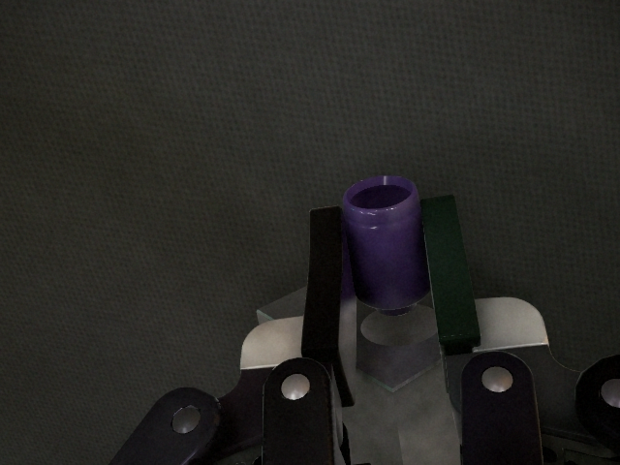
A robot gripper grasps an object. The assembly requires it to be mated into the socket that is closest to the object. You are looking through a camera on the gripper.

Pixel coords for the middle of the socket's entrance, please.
(401, 323)
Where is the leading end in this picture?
(395, 304)
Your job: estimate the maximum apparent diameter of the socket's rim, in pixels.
82 px
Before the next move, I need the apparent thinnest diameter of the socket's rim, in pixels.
41 px
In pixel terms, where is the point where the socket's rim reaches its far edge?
(398, 304)
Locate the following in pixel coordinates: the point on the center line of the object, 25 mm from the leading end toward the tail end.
(382, 211)
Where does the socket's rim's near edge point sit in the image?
(404, 345)
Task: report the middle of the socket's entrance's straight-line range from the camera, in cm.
16.2 cm
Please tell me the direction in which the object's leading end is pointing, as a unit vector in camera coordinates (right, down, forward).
[0.18, 0.84, 0.51]
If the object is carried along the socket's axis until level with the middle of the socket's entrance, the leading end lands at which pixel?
(397, 317)
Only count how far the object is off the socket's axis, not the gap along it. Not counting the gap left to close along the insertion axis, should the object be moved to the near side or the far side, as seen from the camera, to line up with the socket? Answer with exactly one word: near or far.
near
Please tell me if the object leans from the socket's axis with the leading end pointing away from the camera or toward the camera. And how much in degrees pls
away, 9 degrees
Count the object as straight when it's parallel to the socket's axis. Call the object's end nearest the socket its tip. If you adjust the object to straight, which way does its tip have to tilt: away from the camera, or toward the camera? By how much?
Toward the camera, 9 degrees
